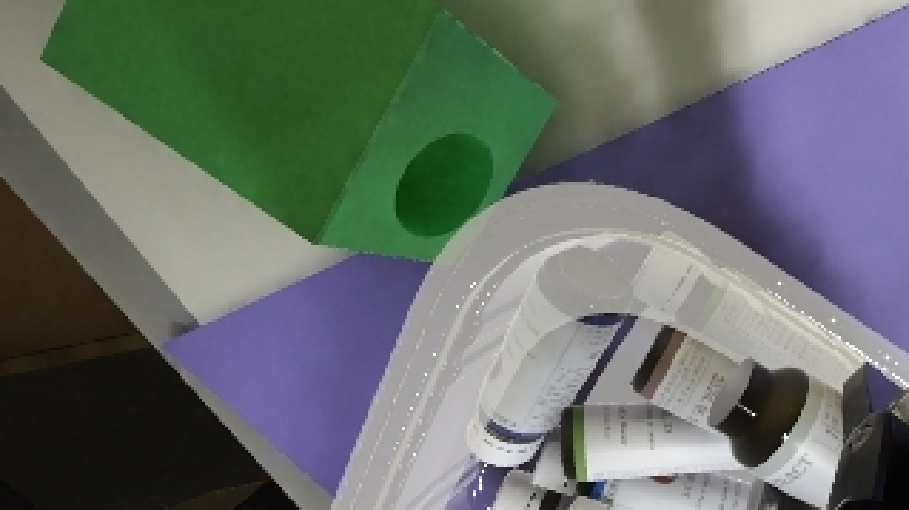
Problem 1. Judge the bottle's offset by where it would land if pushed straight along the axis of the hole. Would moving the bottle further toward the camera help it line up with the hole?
No
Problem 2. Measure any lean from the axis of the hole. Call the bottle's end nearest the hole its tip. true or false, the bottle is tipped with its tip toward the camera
true
